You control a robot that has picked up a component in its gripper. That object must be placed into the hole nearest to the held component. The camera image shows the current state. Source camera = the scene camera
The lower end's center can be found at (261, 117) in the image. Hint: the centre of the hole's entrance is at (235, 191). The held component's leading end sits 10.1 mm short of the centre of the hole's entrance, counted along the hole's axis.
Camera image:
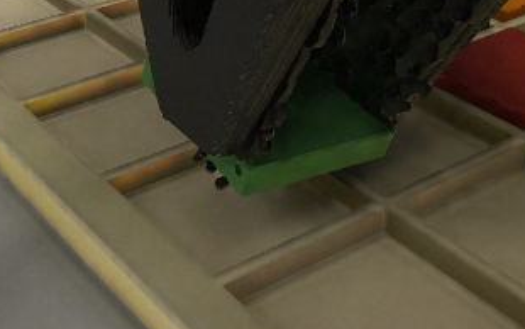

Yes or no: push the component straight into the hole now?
No. Tilt the component's rear end 16° to the left and 8° away from the viewer, pivoting on its lower end. Shift the component 4 mm to the left and 3 mm toward the viewer. Then slide it straight in.
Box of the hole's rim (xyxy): [103, 124, 374, 276]
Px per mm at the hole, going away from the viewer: 3.9
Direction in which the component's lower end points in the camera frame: [-0.23, 0.84, 0.49]
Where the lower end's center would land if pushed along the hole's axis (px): (262, 179)
